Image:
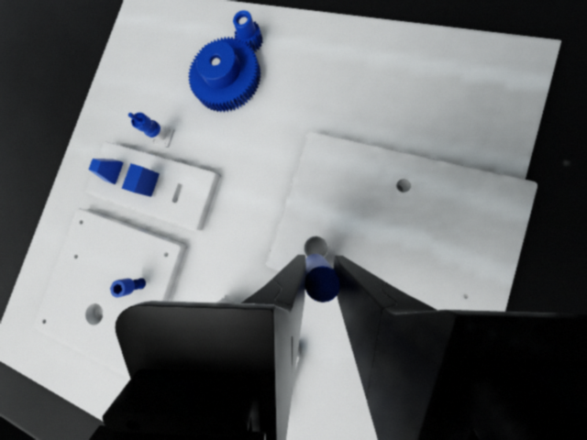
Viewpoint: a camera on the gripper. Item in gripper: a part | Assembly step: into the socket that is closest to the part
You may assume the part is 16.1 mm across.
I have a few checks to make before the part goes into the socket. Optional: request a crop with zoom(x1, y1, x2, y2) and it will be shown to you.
zoom(270, 230, 370, 330)
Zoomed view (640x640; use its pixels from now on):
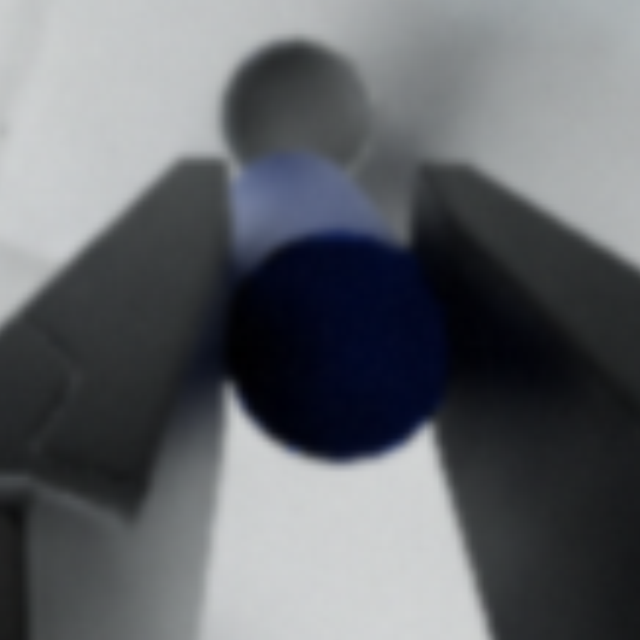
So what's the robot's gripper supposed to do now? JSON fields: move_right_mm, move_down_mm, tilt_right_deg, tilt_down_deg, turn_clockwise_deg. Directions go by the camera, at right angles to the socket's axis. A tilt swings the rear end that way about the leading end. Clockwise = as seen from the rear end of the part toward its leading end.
{"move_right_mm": 0.6, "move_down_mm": -11.7, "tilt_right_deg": -6, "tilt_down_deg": -3, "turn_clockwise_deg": 0}
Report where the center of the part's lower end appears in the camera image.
(293, 226)
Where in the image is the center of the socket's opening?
(298, 115)
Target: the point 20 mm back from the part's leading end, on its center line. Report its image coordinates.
(307, 264)
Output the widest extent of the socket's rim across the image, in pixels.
156
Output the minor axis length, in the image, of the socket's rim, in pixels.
153
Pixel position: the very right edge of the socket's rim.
(377, 116)
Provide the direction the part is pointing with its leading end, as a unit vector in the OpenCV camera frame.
[0.04, 0.05, 1.00]
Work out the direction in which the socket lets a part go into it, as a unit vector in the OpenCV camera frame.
[0.15, 0.10, 0.98]
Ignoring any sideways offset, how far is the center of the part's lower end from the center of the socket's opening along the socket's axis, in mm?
Hard to tell from nearly end-on: roughly 0 to 7 mm. A side view would help.
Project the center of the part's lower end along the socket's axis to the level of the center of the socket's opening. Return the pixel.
(294, 224)
